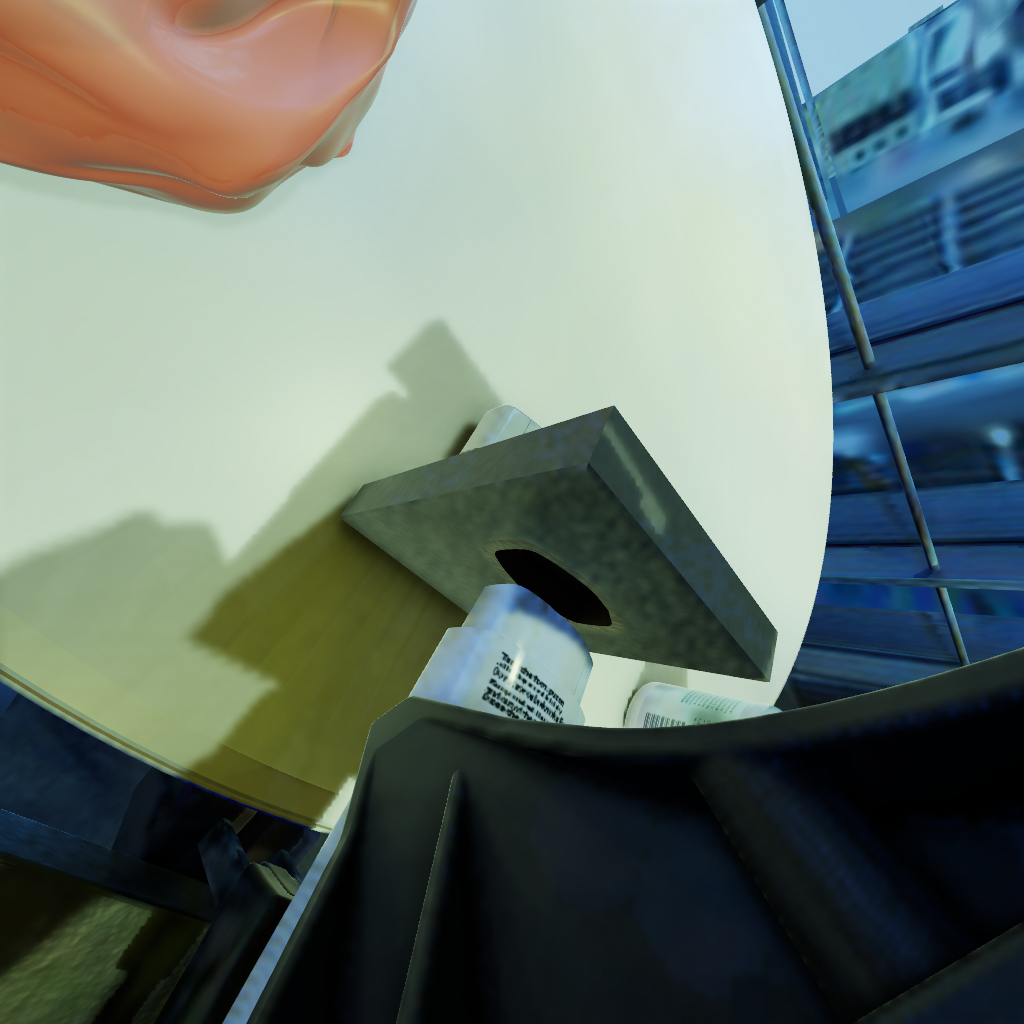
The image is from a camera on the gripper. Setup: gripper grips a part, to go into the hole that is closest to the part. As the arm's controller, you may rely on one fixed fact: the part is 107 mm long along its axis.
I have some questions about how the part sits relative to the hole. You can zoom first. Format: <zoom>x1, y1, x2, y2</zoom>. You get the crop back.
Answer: <zoom>400, 500, 660, 760</zoom>
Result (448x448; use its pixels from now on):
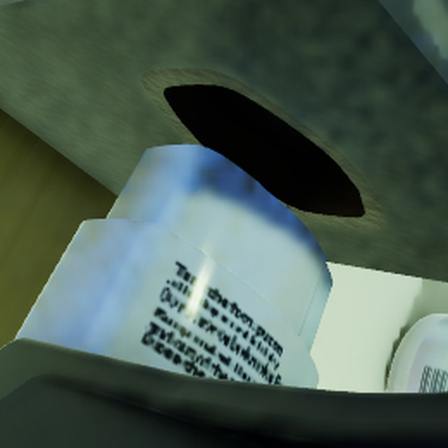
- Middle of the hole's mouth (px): (266, 155)
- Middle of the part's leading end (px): (240, 221)
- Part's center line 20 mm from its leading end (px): (191, 334)
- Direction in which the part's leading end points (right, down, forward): [0.40, -0.70, 0.59]
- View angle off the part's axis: 65 deg

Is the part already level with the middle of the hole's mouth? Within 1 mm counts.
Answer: No
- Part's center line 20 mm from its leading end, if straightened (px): (190, 339)
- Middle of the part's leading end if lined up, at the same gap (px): (238, 220)
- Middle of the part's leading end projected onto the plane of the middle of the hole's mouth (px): (268, 155)

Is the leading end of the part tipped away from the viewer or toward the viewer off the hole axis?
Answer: Away
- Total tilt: 9 deg
